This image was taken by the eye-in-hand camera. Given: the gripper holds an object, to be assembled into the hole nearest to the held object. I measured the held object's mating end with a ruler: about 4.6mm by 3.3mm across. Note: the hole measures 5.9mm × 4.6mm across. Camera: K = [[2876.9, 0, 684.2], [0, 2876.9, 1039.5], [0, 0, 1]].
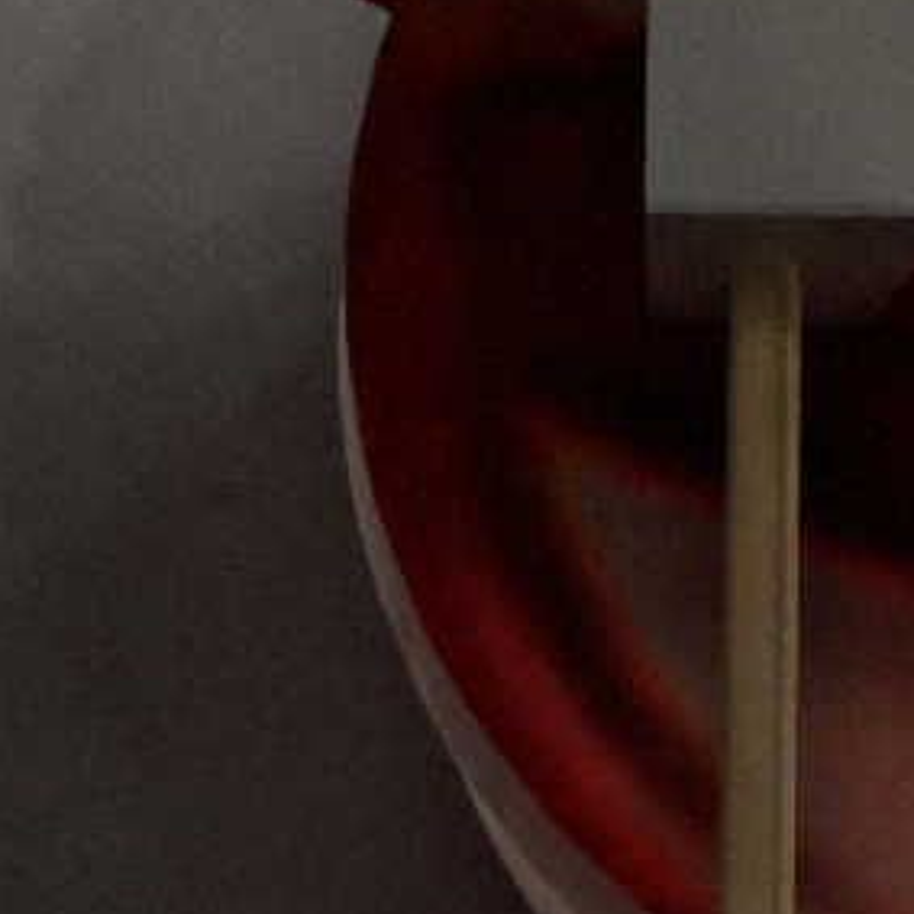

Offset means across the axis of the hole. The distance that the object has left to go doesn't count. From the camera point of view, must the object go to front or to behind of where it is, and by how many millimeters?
To behind, 6 mm
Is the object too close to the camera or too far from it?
Too close
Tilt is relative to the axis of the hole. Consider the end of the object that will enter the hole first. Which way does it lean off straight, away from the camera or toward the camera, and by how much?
Away from the camera, 8°
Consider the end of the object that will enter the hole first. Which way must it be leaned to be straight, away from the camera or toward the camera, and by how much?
Toward the camera, 8°
